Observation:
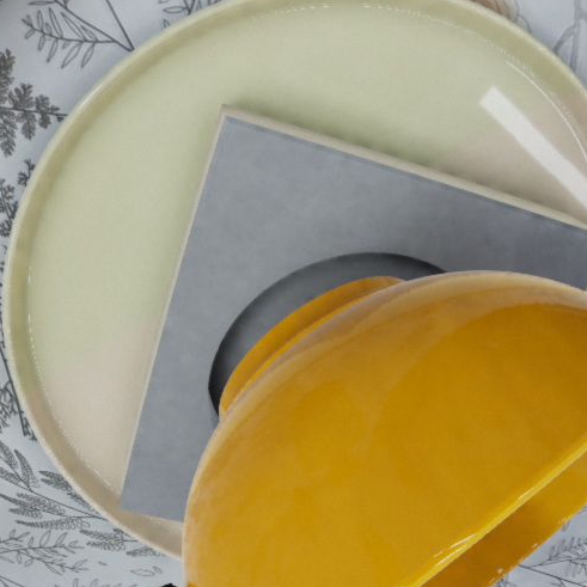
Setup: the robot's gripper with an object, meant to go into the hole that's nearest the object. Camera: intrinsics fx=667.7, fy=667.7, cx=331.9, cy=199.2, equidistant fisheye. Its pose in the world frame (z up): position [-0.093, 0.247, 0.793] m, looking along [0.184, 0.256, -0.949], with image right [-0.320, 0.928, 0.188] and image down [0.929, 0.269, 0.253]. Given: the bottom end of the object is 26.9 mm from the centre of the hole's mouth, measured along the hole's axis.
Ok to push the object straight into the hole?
No. Tilt the object's back end 14 degrees left and 32 degrees towards the camera, pivoting on its leading end. Shift the object 6 mm right and 29 mm away from the camera. Then push it straight in.
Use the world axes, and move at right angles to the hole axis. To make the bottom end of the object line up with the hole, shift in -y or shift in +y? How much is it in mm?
+y, 23 mm
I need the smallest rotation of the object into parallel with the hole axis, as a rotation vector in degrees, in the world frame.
[31, -16, 0]
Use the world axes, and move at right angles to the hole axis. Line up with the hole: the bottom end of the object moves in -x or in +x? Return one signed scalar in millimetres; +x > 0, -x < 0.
19
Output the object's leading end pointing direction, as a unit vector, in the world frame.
[-0.25, -0.51, -0.82]
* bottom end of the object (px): (323, 365)
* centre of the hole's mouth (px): (359, 393)
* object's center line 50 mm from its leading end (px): (462, 539)
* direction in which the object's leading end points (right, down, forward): [-0.55, -0.58, 0.60]
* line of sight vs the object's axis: 63 degrees
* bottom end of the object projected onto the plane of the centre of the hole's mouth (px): (305, 316)
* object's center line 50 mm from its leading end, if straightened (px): (378, 508)
